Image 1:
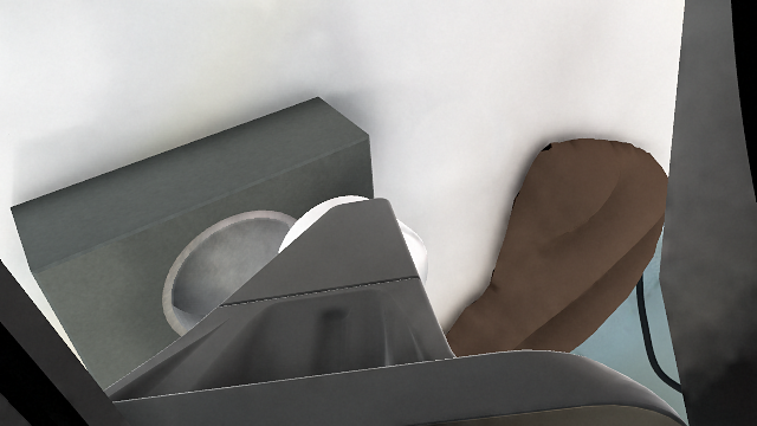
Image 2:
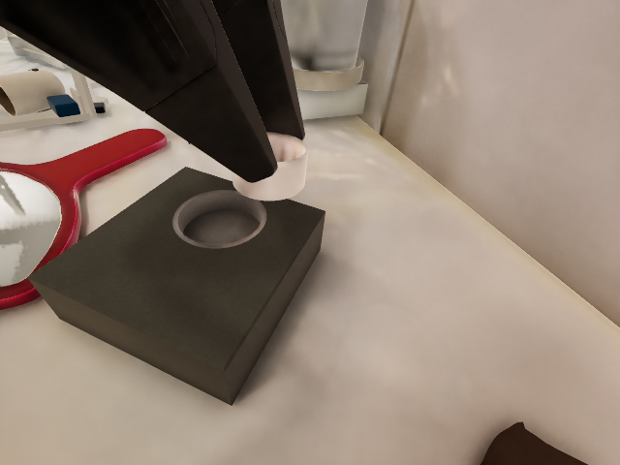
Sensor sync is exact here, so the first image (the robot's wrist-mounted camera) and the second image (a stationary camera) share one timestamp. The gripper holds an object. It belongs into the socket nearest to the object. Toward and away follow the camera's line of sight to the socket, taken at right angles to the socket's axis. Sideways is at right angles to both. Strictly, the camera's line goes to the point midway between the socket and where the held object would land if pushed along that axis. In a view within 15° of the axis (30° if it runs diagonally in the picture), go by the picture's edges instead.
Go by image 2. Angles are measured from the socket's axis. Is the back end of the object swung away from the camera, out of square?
Yes
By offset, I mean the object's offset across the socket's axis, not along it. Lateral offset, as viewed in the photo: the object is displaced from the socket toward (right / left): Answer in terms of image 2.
Right
